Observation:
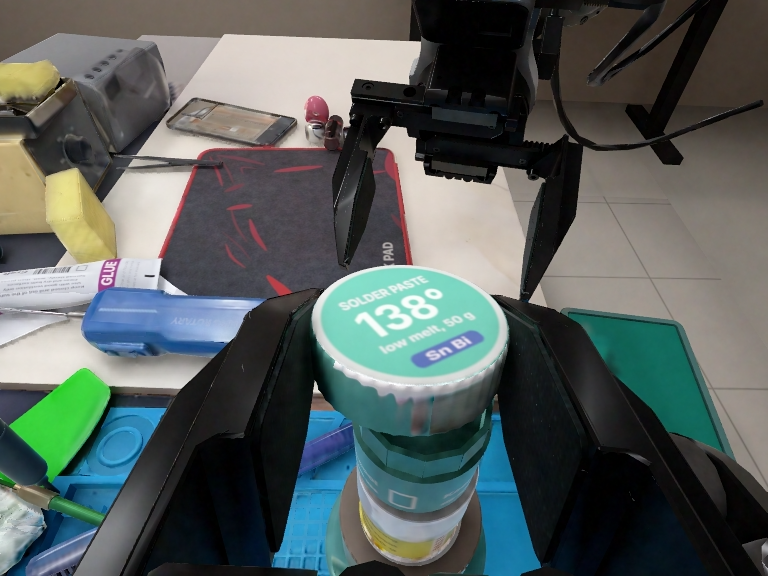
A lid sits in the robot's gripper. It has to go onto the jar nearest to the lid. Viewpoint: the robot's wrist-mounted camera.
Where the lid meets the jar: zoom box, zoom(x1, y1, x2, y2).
zoom(270, 180, 640, 550)
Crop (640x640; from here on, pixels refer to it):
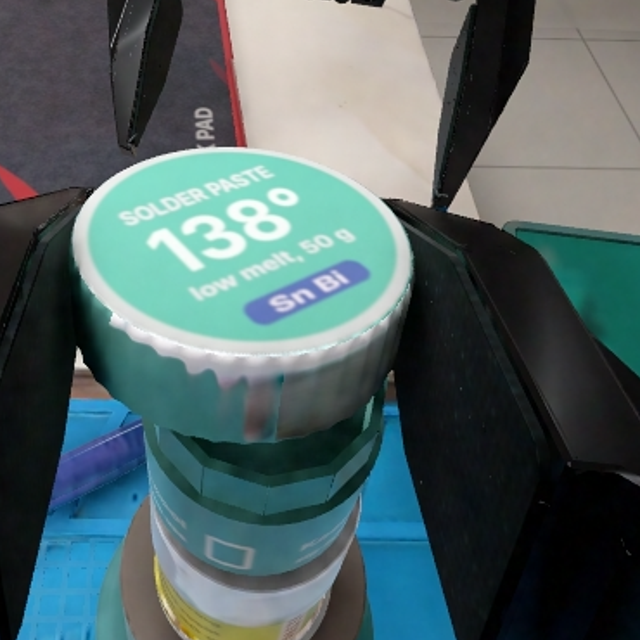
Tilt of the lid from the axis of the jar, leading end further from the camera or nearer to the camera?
Nearer
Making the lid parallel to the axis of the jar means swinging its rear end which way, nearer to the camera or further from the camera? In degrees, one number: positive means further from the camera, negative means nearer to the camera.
-12
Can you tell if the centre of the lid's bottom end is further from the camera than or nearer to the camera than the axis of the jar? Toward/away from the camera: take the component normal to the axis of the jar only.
Nearer
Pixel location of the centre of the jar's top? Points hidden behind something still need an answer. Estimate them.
(267, 369)
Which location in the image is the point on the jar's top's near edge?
(254, 486)
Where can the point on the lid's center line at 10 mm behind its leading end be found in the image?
(240, 247)
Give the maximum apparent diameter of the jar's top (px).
241 px
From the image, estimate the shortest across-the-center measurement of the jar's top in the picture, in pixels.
207 px
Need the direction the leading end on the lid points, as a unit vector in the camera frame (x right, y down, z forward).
[-0.04, 0.83, 0.56]
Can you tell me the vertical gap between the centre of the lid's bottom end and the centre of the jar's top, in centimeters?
1.6 cm
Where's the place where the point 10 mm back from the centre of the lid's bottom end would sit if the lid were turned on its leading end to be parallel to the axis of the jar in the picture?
(240, 261)
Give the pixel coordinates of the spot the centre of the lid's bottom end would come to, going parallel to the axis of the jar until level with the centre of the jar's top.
(227, 383)
